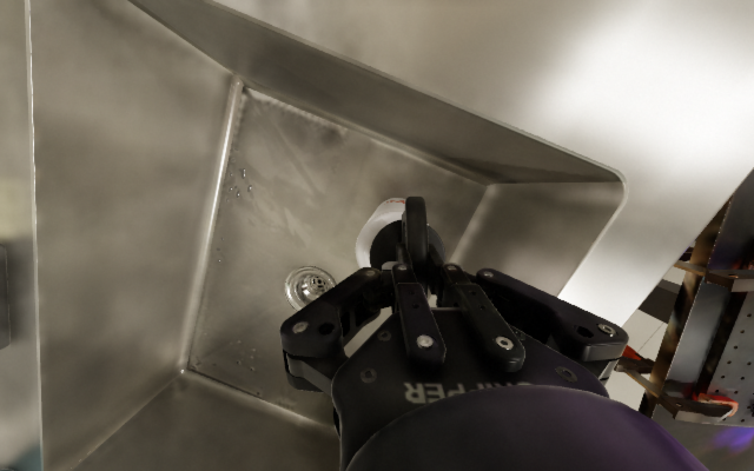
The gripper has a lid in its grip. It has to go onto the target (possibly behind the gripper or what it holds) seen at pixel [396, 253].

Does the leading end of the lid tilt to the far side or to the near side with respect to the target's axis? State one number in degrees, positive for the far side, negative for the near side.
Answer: +16.7

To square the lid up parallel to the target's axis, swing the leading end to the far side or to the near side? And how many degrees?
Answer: 16.7 degrees to the near side

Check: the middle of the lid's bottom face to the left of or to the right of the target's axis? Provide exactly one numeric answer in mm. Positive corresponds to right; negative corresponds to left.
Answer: +8.4

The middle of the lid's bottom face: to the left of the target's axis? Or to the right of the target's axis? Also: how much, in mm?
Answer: 8.4 mm right

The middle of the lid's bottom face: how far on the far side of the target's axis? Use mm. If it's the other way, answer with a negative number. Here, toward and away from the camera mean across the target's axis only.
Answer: -4.8

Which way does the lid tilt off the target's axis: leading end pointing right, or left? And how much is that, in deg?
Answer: 6.8 degrees left

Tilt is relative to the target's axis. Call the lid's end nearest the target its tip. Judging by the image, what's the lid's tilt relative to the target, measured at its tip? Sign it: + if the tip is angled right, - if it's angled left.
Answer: -6.8°
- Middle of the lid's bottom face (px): [404, 255]
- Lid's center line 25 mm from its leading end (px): [408, 256]
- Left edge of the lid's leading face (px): [369, 256]
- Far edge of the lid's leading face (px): [406, 291]
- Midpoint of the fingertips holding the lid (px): [413, 254]
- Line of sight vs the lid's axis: 8.3 degrees

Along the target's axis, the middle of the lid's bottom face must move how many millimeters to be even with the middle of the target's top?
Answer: Unclear from this far: roughly 3 to 28 mm. A closer look would settle it.
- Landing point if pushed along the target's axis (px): [403, 249]
